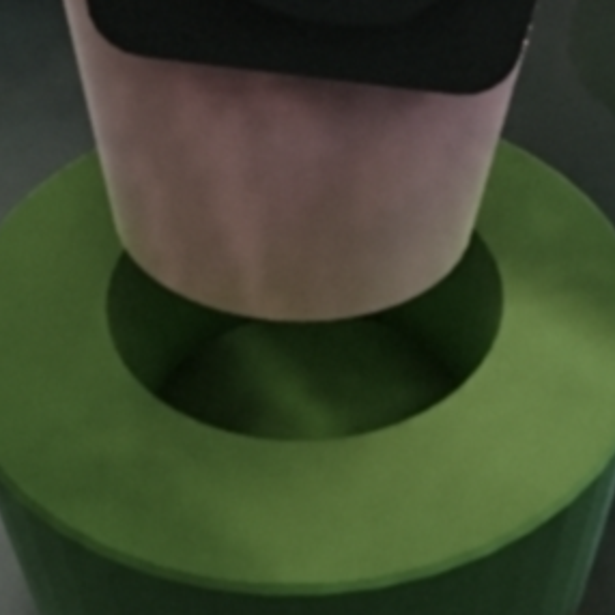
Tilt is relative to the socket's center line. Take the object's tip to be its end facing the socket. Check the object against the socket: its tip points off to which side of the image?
Left
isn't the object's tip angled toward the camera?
yes
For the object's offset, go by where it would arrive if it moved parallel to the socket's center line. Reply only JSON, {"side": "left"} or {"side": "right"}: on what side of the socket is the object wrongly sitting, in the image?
{"side": "left"}
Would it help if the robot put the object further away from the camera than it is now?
No
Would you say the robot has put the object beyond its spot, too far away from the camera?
Yes
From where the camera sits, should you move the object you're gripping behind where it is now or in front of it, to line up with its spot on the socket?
In front
